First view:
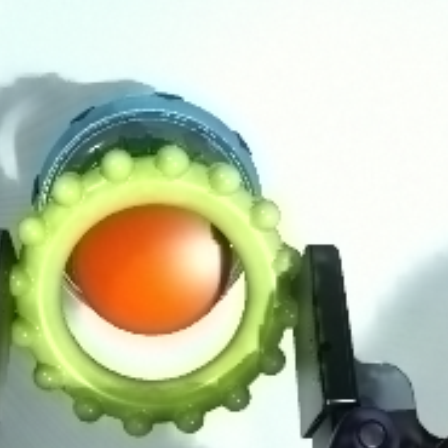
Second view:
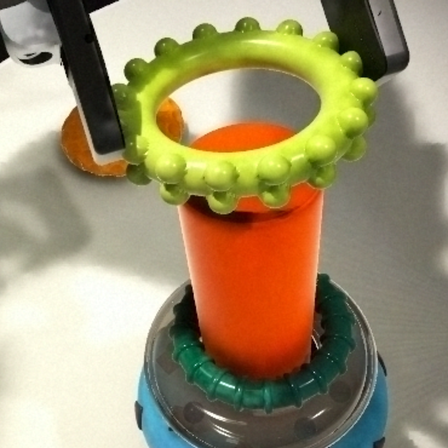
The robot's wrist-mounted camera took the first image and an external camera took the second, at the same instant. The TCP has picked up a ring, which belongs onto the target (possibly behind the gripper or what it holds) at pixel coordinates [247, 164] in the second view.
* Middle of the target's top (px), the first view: (152, 261)
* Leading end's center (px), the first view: (153, 287)
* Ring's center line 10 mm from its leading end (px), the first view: (153, 298)
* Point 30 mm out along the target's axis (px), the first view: (154, 287)
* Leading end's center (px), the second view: (238, 129)
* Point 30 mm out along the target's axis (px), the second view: (242, 69)
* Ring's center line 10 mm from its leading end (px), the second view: (235, 97)
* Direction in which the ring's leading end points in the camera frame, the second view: [0.15, 0.69, 0.71]
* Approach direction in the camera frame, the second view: [0.13, 0.66, 0.74]
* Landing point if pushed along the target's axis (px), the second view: (239, 154)
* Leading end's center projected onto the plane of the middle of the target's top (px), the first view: (152, 280)
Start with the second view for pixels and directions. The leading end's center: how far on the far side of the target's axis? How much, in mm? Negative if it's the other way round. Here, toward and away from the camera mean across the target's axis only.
4.5
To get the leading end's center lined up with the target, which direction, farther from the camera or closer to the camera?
Closer
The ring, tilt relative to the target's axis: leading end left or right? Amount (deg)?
1 deg right
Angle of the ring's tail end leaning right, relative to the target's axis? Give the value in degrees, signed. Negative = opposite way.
-1
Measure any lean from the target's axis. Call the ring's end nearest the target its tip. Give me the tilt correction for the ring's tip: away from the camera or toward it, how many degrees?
Away from the camera, 2°
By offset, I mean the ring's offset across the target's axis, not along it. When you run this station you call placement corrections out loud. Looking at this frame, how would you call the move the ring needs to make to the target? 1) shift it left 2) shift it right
2
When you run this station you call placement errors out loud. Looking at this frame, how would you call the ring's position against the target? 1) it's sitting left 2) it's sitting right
1
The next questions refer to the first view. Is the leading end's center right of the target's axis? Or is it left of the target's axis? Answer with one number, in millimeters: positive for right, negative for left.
0.0
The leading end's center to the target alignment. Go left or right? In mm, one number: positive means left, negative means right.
0.0
